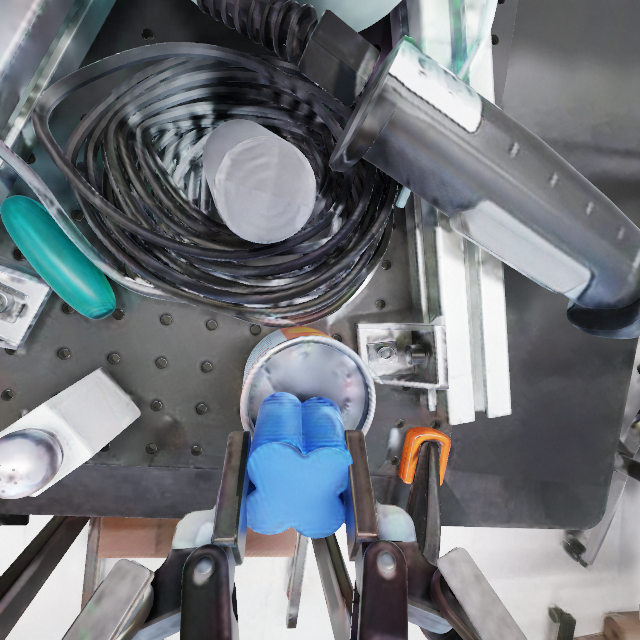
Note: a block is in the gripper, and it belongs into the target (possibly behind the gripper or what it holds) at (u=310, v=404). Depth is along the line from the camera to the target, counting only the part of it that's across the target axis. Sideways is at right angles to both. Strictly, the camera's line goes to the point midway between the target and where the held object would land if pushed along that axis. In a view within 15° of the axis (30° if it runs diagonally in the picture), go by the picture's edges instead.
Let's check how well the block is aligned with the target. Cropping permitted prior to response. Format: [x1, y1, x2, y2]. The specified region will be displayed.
[150, 290, 470, 610]
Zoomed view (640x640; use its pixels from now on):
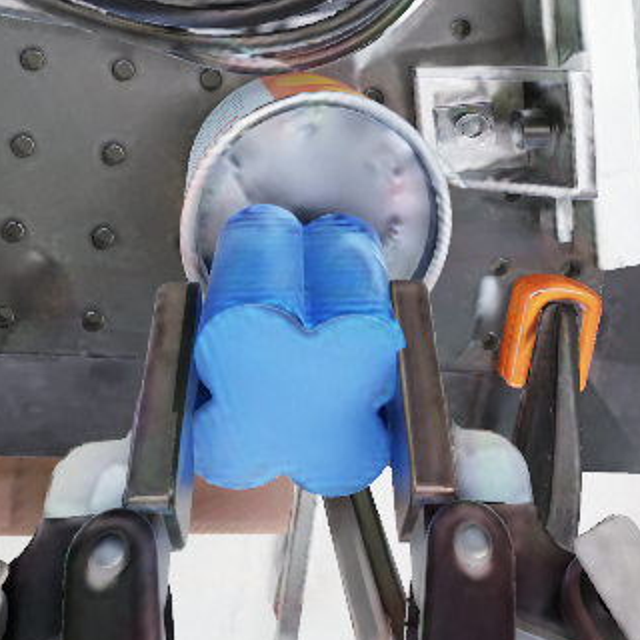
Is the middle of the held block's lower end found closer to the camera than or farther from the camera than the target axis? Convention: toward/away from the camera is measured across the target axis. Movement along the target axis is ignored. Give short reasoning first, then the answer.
Leading end at (294, 283), target at (320, 228)
Gap along the axis ≈ 5.9 mm
Pushed straight in, it lands at (291, 273)
Its miss has a component of 29.6 px farther from the camera
Scale that way ≈ 4.07 px/mm
Offset = 29.6 / 4.07 = 7.3 mm
Final answer: Farther
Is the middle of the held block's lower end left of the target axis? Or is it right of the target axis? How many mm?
Left, 10.2 mm
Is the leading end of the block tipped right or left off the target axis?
Right
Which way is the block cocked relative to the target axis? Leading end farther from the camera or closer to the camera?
Closer
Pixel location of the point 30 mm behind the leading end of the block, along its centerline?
(295, 367)
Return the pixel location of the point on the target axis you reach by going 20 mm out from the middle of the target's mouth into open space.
(336, 258)
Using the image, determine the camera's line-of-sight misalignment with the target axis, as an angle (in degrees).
20°
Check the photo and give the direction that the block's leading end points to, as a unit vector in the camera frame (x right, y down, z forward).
[-0.07, -0.22, 0.97]
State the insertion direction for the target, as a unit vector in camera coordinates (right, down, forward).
[-0.19, -0.09, 0.98]
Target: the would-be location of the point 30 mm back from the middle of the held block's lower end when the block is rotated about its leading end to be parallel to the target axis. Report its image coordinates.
(315, 346)
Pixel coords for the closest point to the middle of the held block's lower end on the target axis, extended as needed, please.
(324, 236)
